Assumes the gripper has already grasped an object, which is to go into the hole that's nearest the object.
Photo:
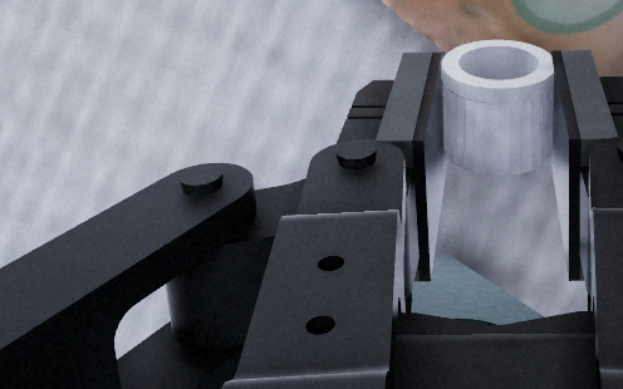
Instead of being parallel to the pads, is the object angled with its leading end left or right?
Left

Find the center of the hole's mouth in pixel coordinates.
(456, 339)

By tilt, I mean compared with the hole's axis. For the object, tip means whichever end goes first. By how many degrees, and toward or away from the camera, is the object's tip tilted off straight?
20 degrees, away from the camera.

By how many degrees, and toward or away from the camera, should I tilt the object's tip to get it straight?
20 degrees, toward the camera.

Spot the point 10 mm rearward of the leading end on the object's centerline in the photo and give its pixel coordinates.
(498, 97)

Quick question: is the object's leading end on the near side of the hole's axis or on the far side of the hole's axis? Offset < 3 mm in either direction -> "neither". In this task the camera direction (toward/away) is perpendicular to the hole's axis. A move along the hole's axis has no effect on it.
neither

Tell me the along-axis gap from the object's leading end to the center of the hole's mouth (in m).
0.0333

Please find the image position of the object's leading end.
(497, 149)
